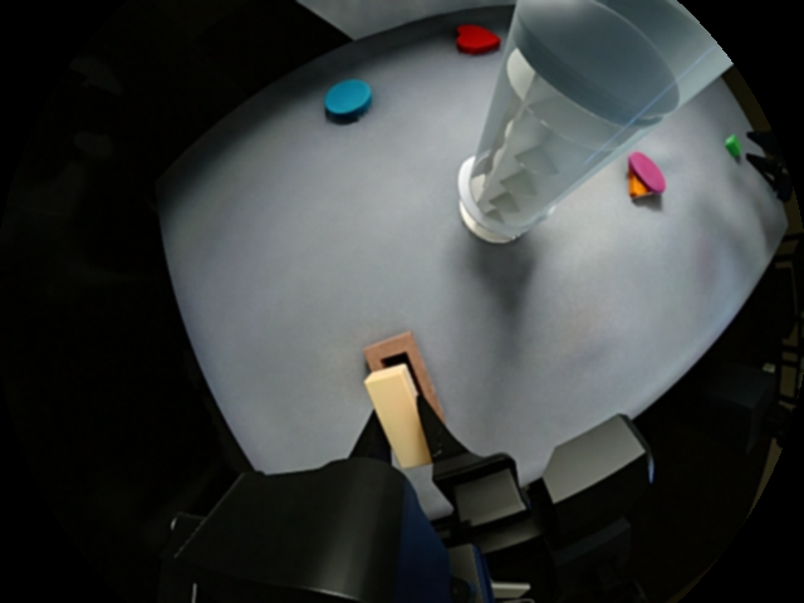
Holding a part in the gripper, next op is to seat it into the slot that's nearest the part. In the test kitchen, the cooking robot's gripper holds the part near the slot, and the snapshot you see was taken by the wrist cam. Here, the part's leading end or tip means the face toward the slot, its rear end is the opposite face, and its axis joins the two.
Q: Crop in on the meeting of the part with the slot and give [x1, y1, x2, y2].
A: [310, 280, 520, 490]
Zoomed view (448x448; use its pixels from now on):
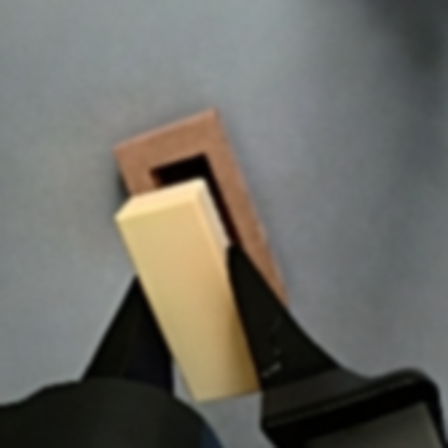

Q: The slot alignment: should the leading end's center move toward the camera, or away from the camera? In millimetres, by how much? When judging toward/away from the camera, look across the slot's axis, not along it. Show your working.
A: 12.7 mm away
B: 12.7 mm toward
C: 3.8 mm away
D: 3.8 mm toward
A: Leading end at x=204, y=279, slot at x=204, y=227
Gap along the axis ≈ 82.9 mm
Pushed straight in, it lands at x=222, y=202
Its miss has a component of 28.2 px toward the camera
Scale that way ≈ 2.22 px/mm
Offset = 28.2 / 2.22 = 12.7 mm
Answer: A

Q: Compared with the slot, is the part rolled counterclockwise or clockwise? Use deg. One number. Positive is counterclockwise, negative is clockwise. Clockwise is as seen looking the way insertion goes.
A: -1
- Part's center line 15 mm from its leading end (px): x=199, y=299
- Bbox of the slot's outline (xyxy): [149, 154, 257, 293]
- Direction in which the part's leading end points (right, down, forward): [0.10, 0.02, 0.99]
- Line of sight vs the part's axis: 22°
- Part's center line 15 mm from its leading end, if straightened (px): x=199, y=300
